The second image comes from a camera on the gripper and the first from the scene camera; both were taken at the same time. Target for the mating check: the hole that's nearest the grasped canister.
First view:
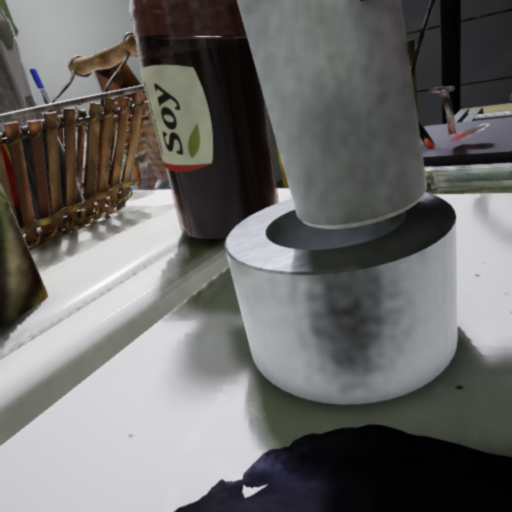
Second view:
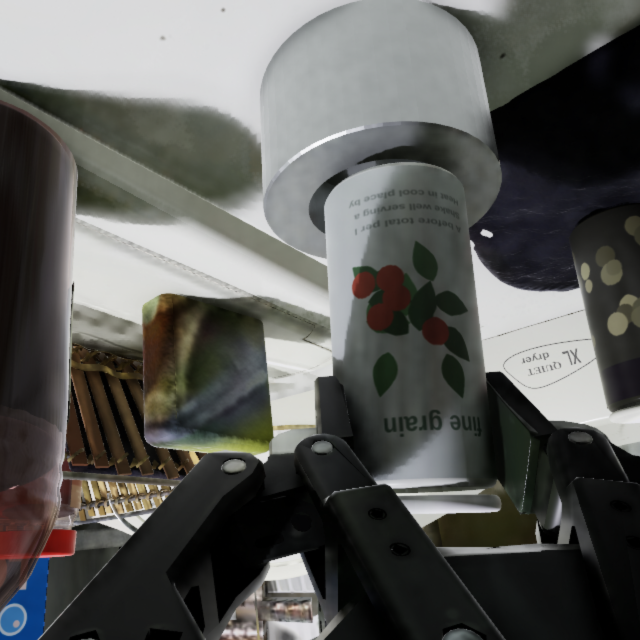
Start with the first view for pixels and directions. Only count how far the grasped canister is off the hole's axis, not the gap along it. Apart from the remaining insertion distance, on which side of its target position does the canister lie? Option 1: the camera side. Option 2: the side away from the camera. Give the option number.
2

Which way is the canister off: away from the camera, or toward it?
away

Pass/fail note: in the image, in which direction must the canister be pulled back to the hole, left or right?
Left

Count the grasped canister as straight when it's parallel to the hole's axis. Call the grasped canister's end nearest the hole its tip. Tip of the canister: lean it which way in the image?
Left

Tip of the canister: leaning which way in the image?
Right

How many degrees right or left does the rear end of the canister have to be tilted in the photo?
5.8° right.
